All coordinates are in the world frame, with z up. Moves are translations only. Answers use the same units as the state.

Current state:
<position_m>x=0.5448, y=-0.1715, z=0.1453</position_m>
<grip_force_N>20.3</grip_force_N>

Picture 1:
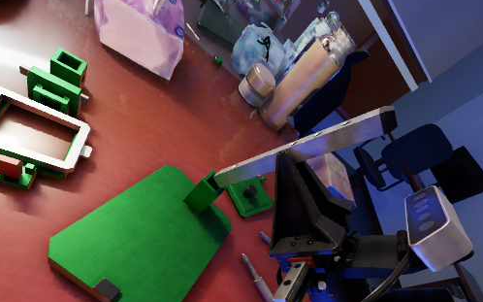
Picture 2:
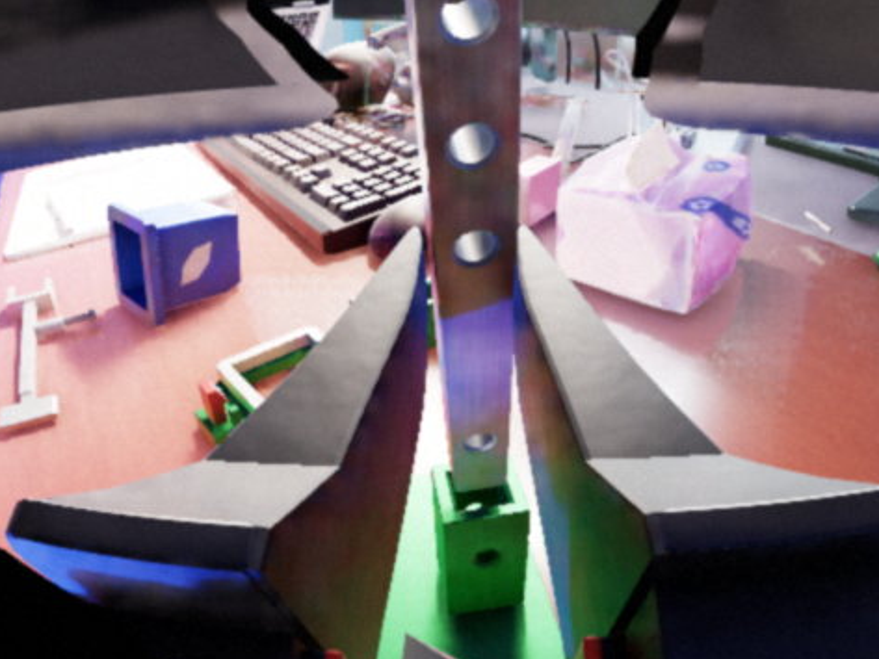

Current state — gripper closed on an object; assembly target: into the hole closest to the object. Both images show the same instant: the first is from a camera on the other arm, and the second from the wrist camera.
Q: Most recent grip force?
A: 20.3 N
